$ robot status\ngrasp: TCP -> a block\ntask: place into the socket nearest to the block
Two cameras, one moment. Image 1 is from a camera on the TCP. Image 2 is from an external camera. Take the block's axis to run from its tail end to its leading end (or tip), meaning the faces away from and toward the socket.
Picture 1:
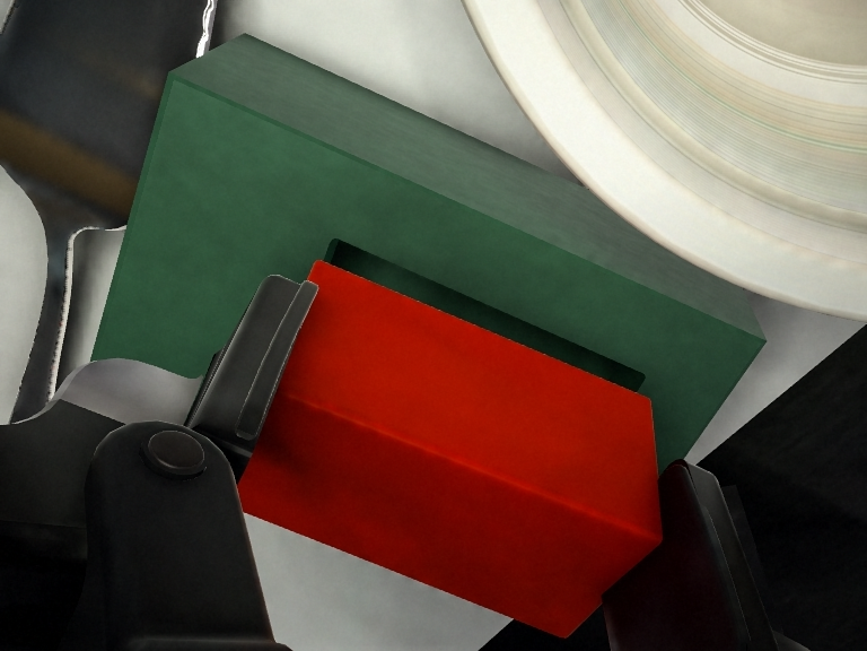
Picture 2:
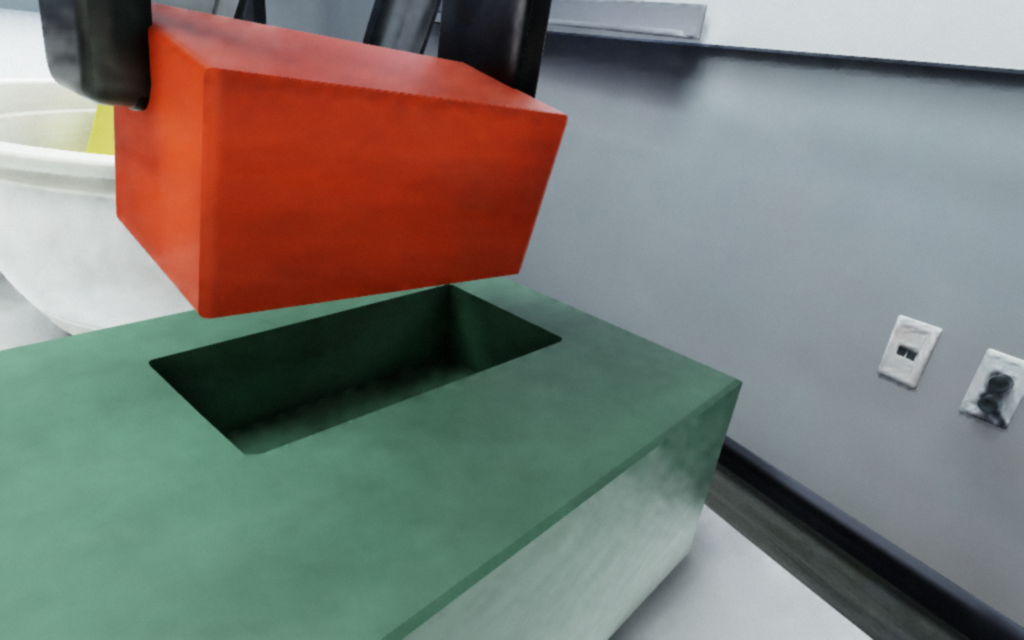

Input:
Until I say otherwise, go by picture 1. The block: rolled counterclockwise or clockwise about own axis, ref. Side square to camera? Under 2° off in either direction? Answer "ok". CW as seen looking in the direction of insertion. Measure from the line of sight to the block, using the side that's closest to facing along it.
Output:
clockwise

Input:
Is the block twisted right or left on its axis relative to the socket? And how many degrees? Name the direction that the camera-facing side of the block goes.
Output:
1.3° right

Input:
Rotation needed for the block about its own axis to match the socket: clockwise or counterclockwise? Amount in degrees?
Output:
1.3° counterclockwise

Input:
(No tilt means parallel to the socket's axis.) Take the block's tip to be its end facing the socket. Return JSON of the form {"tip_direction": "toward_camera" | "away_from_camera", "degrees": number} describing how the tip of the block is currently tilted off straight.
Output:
{"tip_direction": "toward_camera", "degrees": 11.9}

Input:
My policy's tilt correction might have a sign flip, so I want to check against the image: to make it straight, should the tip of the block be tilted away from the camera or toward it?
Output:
The tip should be tilted away from the camera.

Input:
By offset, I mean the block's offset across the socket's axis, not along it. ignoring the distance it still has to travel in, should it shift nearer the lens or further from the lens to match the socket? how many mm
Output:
further from the lens, 7.6 mm

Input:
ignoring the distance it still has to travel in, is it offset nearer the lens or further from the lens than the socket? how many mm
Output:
nearer the lens, 7.6 mm
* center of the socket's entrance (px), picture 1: (455, 378)
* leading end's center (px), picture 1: (453, 386)
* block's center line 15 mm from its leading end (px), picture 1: (441, 453)
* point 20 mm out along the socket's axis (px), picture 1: (443, 439)
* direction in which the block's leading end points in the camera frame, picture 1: [0.14, -0.62, 0.77]
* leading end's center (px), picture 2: (345, 251)
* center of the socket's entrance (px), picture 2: (380, 349)
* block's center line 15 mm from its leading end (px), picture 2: (361, 164)
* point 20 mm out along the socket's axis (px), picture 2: (383, 235)
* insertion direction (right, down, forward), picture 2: [-0.11, 0.90, 0.41]
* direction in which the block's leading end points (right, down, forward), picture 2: [-0.30, 0.83, 0.48]
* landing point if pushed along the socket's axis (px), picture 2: (345, 335)
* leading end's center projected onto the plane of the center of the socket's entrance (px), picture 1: (461, 343)

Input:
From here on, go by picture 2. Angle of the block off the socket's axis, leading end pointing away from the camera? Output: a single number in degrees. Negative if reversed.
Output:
7.6

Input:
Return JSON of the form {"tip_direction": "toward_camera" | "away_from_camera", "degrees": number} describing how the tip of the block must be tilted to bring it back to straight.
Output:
{"tip_direction": "toward_camera", "degrees": 7.6}
